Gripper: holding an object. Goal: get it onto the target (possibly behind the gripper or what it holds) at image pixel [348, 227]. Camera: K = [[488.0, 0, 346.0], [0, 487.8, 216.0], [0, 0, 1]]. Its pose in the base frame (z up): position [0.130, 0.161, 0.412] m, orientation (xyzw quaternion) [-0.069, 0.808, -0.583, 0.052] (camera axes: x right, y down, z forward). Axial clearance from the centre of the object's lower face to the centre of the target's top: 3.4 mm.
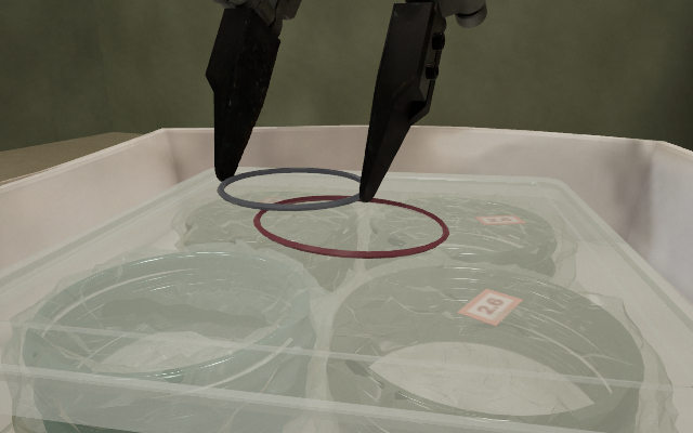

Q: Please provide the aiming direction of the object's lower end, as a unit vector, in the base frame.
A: [0.01, 0.01, -1.00]

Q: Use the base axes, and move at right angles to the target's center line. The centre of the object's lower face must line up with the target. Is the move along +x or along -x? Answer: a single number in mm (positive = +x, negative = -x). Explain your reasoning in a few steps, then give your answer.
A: Move right ≈ 15.7 mm, along [-0.97, -0.23, 0.00]
Move farther from the camera ≈ -28.7 mm, along [0.23, -0.97, 0.00]
x: 15.7 × -0.97 + -28.7 × 0.23 = -21.8 mm
Answer: -21.8

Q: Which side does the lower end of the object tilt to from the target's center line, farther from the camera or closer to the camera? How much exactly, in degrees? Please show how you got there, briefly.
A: If it were straight, the object would be seen about 75° from end-on
It's seen about 75° from end-on
Its top leans 75 - 75 = 0°
Answer: 0°

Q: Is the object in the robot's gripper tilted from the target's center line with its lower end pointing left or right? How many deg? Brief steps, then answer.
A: Lower end at [295, 189]
10 mm back along its center line: [294, 159]
If it were straight, that would be at [294, 159]
The difference has a component of 0.5 px right
At about 3.1 px/mm, that's 0.5 / 3.1 = 0.2 mm
Its top leans asin(0.2 / 10) = 1° that way, so its lower end points left
Answer: 1° left

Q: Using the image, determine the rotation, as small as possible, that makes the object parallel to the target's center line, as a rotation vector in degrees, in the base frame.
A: [0, 1, 0]

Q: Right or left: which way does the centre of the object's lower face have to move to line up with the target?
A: right

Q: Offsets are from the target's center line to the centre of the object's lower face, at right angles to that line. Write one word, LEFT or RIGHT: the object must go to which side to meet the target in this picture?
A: RIGHT

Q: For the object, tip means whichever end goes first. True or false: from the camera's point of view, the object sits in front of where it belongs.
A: False

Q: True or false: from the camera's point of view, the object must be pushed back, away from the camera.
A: False

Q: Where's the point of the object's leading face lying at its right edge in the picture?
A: [369, 189]

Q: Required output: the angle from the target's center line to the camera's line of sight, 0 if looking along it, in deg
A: 70

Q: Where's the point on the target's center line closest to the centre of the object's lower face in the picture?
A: [348, 215]

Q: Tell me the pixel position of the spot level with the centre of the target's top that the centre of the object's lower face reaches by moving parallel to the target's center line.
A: [295, 199]
